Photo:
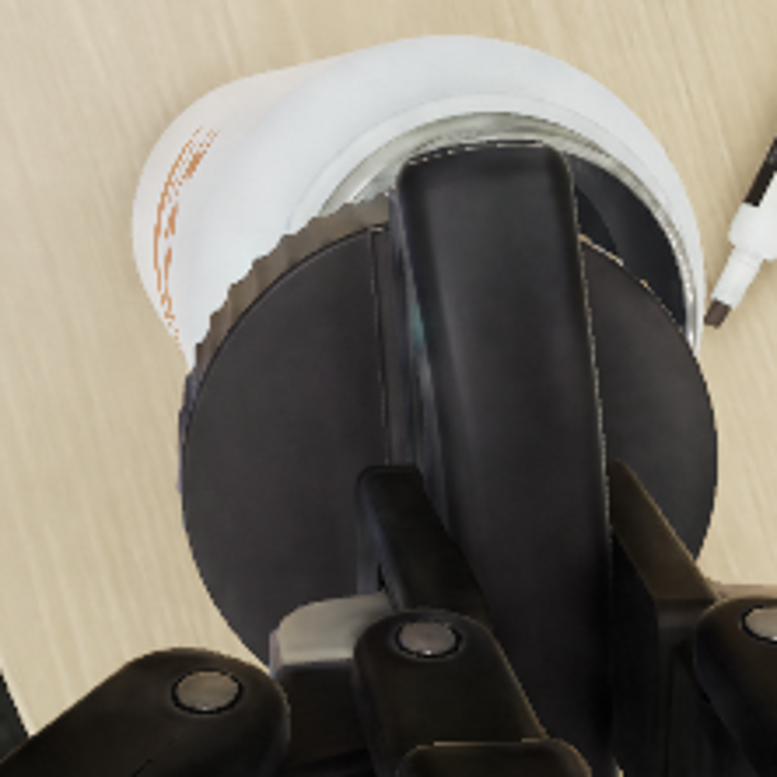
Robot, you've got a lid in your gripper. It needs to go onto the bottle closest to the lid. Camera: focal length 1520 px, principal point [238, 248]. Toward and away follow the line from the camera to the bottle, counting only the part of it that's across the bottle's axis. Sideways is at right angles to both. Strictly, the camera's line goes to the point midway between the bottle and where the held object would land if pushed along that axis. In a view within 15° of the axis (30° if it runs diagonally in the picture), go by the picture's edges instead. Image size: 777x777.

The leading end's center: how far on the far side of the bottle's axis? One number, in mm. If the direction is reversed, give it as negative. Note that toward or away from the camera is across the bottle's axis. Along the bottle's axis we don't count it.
-9.2
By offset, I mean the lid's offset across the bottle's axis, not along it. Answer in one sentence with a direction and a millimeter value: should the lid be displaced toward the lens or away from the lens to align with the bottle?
It should be displaced 9.2 mm away from the lens.
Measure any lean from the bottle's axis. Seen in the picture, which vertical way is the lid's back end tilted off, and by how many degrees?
Down, 7°
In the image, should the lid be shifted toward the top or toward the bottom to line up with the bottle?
Toward the top
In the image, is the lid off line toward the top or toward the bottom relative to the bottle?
Toward the bottom
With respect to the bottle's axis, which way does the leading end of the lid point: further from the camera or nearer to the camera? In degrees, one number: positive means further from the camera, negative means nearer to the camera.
1
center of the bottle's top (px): [515, 325]
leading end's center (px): [423, 428]
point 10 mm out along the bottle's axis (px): [536, 335]
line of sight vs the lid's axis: 20°
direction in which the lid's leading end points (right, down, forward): [-0.04, -0.18, 0.98]
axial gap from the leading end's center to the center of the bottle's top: 15.9 mm
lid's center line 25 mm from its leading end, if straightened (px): [473, 469]
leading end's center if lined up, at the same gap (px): [550, 341]
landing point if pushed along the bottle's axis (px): [397, 407]
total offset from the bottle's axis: 21.5 mm
